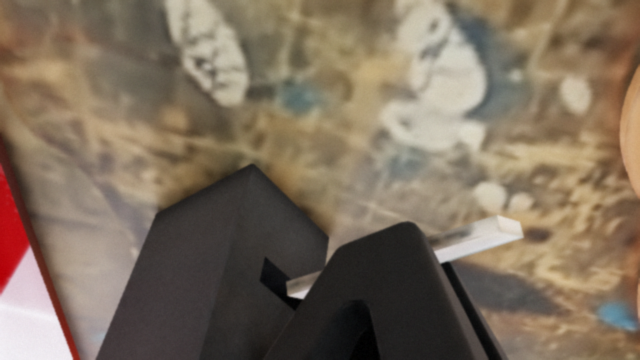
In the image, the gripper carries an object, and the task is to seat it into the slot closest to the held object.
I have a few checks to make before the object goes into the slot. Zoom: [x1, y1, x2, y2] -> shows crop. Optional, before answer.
[220, 70, 510, 360]
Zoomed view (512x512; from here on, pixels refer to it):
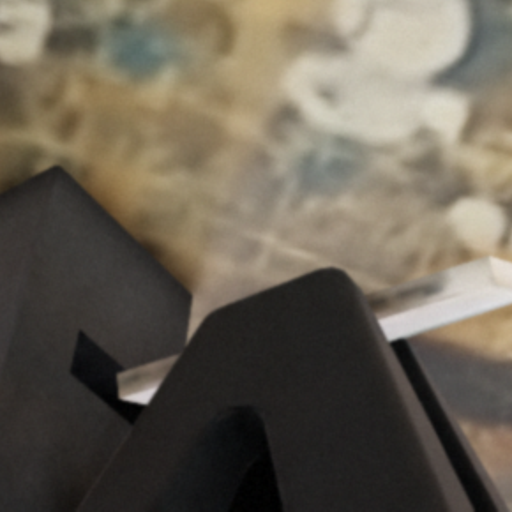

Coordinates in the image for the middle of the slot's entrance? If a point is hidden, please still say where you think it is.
(114, 384)

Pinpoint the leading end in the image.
(148, 393)

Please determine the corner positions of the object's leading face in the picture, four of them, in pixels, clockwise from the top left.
(116, 373), (175, 389), (178, 412), (119, 398)

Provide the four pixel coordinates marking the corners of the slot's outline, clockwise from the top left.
(79, 329), (155, 395), (148, 439), (69, 372)

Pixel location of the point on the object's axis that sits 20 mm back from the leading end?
(327, 335)

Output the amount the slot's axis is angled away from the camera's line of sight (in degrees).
55

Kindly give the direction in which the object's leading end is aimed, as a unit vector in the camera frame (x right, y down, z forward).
[-0.80, 0.34, 0.50]

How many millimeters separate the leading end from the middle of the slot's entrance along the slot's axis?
4 mm

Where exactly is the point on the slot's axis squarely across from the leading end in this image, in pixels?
(148, 371)

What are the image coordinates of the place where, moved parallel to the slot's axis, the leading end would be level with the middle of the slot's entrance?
(114, 406)

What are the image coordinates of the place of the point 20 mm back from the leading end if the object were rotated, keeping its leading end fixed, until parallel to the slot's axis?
(326, 327)

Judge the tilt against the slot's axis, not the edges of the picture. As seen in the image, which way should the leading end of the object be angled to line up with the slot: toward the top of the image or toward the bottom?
bottom

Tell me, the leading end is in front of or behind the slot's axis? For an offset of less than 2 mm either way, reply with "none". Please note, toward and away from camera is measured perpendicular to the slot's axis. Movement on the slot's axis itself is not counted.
none

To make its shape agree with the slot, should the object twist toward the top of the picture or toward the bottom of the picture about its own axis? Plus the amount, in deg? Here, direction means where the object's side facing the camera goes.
25 degrees up

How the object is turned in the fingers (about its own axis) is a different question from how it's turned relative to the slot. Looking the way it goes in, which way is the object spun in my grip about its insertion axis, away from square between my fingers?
Counterclockwise

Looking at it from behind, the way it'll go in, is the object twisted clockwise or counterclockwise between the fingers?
counterclockwise

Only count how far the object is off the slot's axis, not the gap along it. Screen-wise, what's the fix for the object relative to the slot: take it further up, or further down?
Take it further up on the screen.
